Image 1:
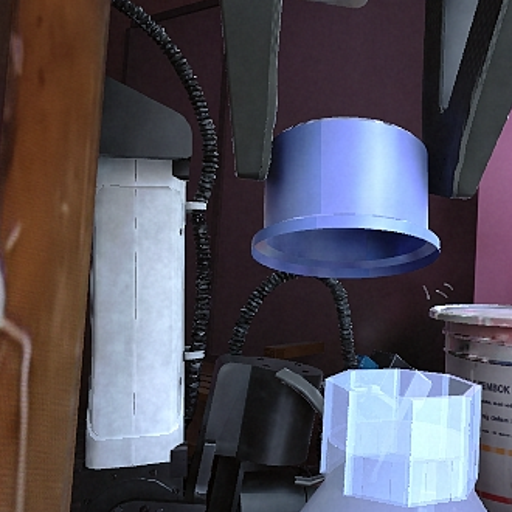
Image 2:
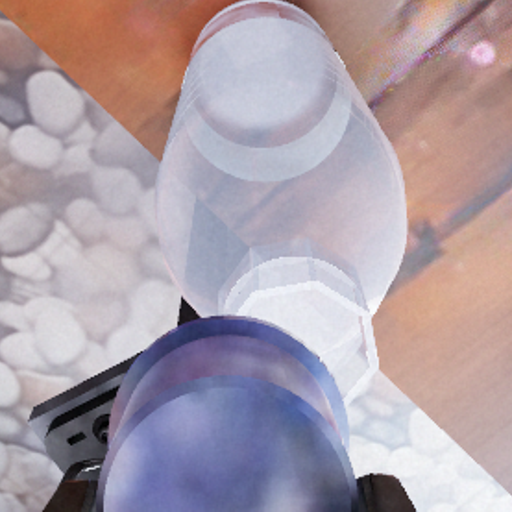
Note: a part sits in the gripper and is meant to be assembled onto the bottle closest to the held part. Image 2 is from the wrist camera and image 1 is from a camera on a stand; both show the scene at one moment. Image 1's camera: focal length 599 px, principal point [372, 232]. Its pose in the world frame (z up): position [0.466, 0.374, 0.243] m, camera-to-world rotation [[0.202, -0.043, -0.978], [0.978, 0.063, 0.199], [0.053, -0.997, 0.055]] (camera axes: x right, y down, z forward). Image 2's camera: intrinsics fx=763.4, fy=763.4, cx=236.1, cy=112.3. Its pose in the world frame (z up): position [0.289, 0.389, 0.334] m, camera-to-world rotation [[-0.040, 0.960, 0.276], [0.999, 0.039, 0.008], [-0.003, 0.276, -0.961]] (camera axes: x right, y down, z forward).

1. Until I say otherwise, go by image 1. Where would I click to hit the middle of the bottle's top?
[404, 382]
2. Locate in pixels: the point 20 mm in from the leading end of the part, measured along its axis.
[347, 153]
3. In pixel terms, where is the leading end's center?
[346, 256]
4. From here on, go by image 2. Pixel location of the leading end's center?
[228, 432]
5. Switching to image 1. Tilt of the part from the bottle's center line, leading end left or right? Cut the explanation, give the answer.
Right
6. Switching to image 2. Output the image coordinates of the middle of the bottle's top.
[298, 353]
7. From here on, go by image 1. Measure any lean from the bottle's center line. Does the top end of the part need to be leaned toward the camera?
Yes
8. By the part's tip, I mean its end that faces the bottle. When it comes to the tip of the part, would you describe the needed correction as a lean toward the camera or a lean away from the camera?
Away
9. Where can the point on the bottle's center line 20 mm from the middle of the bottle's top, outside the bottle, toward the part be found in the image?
[410, 269]
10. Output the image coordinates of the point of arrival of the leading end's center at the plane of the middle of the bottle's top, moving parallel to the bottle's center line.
[339, 379]
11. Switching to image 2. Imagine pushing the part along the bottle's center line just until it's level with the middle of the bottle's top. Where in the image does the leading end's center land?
[230, 344]
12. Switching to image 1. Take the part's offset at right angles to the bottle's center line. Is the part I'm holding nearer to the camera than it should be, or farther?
It's nearer than it should be.
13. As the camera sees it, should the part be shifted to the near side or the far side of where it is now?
the far side
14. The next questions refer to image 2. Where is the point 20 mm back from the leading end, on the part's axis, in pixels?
[227, 510]
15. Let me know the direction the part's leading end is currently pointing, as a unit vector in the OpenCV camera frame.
[0.00, -0.02, 1.00]
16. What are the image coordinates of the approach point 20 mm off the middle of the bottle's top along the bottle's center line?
[309, 435]
